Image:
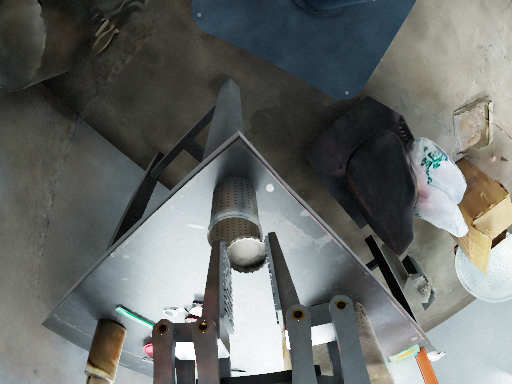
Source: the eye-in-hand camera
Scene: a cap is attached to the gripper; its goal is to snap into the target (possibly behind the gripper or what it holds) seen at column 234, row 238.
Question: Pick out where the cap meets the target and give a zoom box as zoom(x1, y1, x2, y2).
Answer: zoom(190, 180, 340, 330)
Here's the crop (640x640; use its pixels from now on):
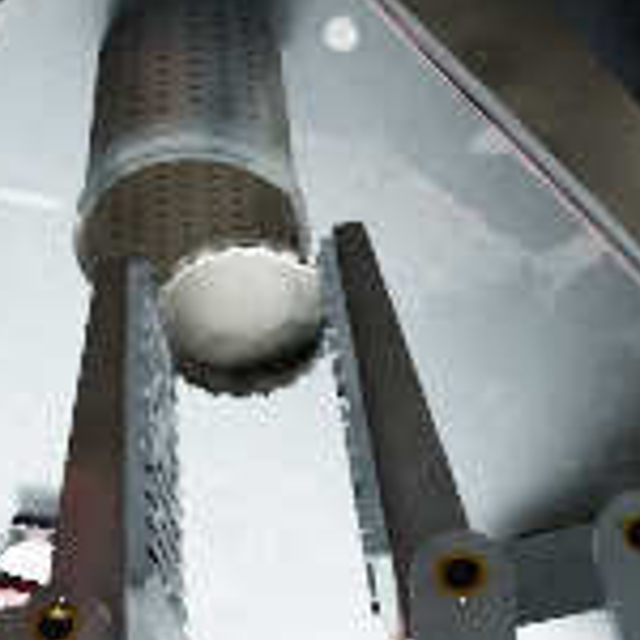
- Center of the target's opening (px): [191, 248]
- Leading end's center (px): [242, 302]
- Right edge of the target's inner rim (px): [307, 243]
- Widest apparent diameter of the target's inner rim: 231 px
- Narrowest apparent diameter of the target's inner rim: 167 px
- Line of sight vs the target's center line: 43.5°
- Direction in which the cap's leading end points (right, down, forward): [-0.07, -0.42, 0.90]
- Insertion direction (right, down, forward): [-0.07, -0.55, 0.83]
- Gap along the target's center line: 1.08 cm
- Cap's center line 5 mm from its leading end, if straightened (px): [244, 326]
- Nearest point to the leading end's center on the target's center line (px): [192, 297]
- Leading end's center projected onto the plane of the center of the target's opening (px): [239, 253]
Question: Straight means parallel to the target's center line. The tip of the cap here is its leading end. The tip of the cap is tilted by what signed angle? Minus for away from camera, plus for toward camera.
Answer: -8.4°
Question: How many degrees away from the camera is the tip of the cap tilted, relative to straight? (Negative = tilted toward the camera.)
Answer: 8.4°
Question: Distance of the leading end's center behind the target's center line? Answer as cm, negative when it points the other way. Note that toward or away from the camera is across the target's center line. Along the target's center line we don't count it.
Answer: +0.14
